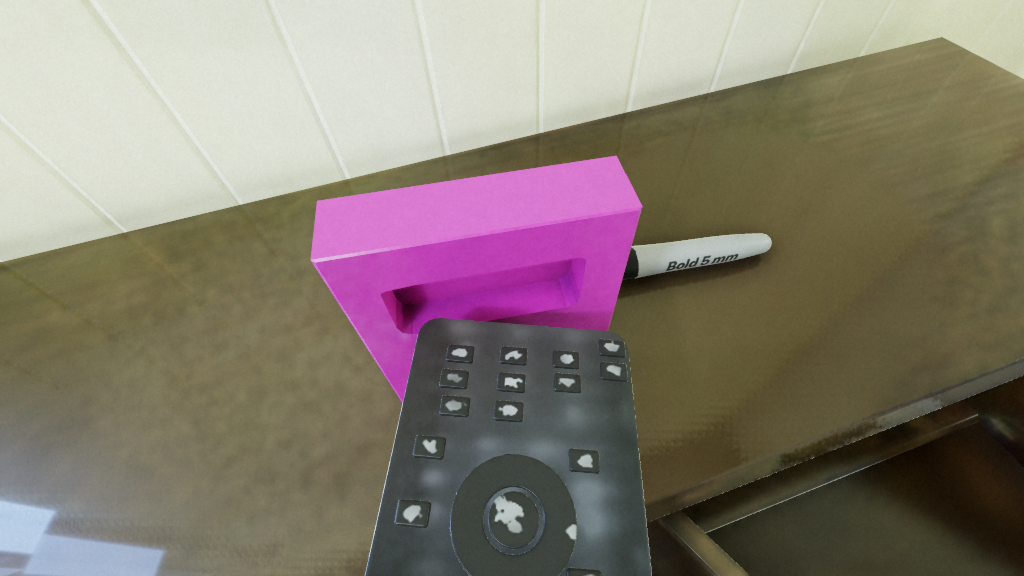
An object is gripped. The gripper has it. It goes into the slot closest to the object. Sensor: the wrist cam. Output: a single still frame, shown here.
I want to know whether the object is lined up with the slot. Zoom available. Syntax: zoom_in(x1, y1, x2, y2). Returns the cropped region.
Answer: zoom_in(130, 36, 670, 576)
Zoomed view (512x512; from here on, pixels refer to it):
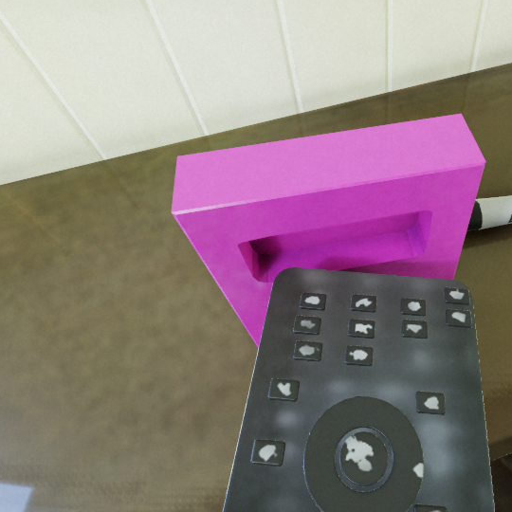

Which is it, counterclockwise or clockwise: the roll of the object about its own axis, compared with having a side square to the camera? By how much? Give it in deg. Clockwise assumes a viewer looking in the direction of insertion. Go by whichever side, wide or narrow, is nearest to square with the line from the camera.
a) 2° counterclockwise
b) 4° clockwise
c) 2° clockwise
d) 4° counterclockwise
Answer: c

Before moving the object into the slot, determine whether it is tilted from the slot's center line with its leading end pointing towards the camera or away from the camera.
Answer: away

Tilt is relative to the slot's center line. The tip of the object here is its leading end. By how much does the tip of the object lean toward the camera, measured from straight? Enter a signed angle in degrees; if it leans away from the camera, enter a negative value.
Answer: -2°

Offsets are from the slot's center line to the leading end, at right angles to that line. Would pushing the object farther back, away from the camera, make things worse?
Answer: Yes

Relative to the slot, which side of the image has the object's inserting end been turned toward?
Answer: Right

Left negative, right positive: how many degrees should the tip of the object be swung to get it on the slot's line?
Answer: -14°

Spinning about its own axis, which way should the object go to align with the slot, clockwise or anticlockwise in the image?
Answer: It should go anticlockwise.

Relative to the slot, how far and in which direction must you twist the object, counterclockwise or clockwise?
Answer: Twist it 5° counterclockwise.

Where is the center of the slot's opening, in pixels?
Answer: (339,249)

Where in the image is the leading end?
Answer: (371,290)

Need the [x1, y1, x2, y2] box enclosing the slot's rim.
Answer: [235, 208, 433, 284]

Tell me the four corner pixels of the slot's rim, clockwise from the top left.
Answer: (235,242), (433,208), (426,254), (256,284)

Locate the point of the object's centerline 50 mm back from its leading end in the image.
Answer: (361,468)

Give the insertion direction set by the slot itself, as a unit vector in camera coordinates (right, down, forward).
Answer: [-0.18, -0.79, 0.58]

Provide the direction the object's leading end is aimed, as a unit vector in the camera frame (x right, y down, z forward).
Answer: [0.06, -0.80, 0.59]

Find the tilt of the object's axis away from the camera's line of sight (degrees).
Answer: 61°

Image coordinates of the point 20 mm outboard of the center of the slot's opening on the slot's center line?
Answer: (349,304)

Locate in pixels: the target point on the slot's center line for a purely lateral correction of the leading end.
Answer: (346,283)

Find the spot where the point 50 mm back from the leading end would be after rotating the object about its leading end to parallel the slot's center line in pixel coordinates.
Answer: (410,465)

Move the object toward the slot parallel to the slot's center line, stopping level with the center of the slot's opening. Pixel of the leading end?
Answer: (364,256)

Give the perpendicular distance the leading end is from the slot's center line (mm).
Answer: 10.4 mm
